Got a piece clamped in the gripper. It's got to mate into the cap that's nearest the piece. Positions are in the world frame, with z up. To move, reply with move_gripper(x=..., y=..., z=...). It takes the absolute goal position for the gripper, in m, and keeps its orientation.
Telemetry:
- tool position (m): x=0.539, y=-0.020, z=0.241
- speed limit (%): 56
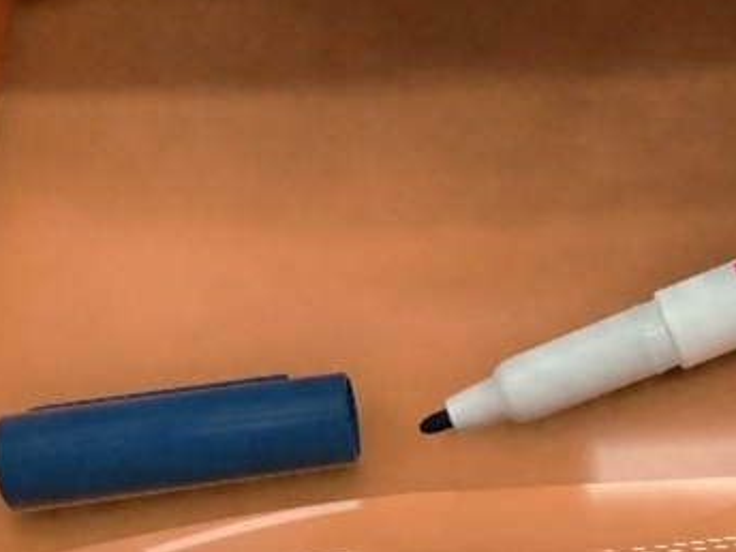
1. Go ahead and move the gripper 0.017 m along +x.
move_gripper(x=0.556, y=-0.020, z=0.241)

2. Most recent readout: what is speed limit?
56%
